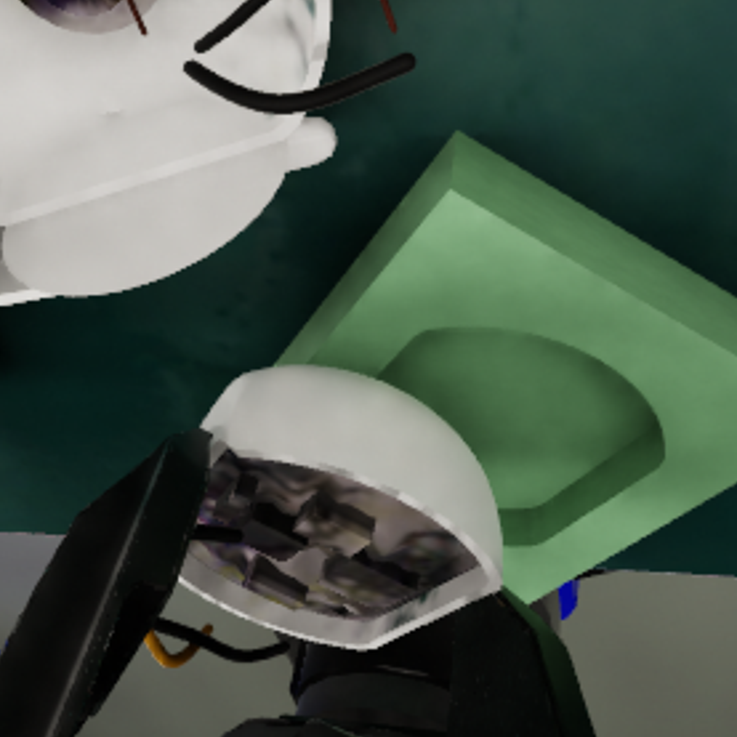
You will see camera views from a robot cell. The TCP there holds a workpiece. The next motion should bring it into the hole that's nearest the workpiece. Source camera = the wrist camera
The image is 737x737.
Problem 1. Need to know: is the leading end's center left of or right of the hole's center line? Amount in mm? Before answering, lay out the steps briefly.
Leading end at (339, 445), hole at (484, 449)
Gap along the axis ≈ 5.9 mm
Pushed straight in, it lands at (344, 425)
Its miss has a component of 142.8 px left
Scale that way ≈ 4.13 px/mm
Offset = 142.8 / 4.13 = 34.6 mm
Answer: 34.6 mm left

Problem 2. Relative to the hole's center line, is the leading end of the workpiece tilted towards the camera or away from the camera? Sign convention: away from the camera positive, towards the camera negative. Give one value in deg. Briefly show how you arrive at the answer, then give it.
If it were straight, the workpiece would be seen about 54° from end-on
It's seen about 59° from end-on
Its back end leans 59 - 54 = 5° away from the camera, so its leading end points towards the camera
Answer: -5

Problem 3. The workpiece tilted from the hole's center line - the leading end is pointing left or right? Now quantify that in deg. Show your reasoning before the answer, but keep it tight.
Leading end at (339, 445)
50 mm back along its center line: (276, 677)
If it were straight, that would be at (288, 671)
The difference has a component of 13.6 px left
At about 5.33 px/mm, that's 13.6 / 5.33 = 2.6 mm
Its back end leans asin(2.6 / 50) = 3° that way, so its leading end points right
Answer: 3° right

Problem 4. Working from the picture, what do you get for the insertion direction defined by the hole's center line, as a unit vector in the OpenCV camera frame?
[0.16, -0.56, 0.81]

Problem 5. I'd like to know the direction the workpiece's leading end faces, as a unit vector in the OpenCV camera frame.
[0.21, -0.62, 0.76]
